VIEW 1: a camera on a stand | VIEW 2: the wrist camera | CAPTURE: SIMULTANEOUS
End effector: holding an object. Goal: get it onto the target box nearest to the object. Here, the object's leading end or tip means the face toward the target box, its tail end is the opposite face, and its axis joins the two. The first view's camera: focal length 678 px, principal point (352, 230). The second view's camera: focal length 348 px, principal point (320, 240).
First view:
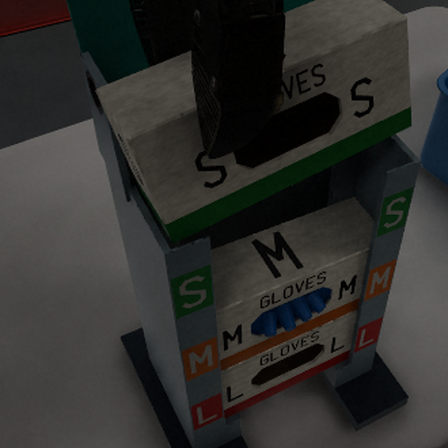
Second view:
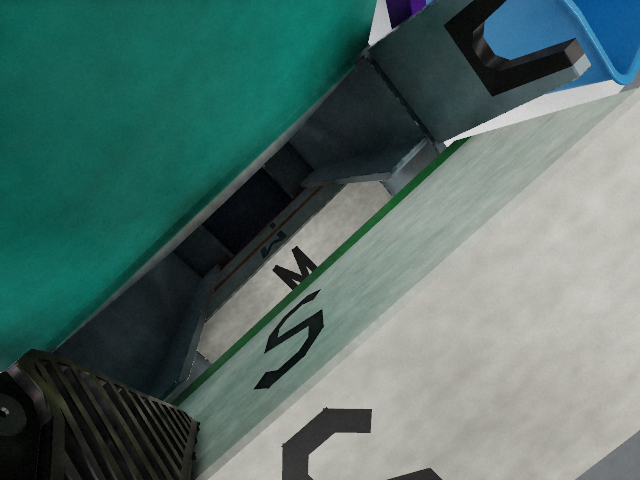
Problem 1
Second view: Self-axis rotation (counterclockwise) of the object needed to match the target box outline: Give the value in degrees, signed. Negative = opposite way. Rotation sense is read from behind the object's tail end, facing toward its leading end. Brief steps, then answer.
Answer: Across its leading end, its midline runs from (203, 450) to (497, 189)
Matched to the target box, that would run from (203, 450) to (498, 189)
So it's rolled about 0°
=> 0
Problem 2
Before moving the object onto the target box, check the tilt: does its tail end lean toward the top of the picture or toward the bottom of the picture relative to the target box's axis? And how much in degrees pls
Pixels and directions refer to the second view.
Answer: Down, 2°
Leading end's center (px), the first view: (280, 159)
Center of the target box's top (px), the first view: (277, 254)
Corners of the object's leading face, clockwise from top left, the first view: (142, 193), (368, 89), (412, 126), (173, 245)
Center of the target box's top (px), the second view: (304, 277)
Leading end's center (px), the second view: (342, 327)
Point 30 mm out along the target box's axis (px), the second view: (314, 292)
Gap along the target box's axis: 77.2 mm
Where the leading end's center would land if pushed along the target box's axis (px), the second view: (304, 276)
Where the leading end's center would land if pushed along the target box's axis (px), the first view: (277, 253)
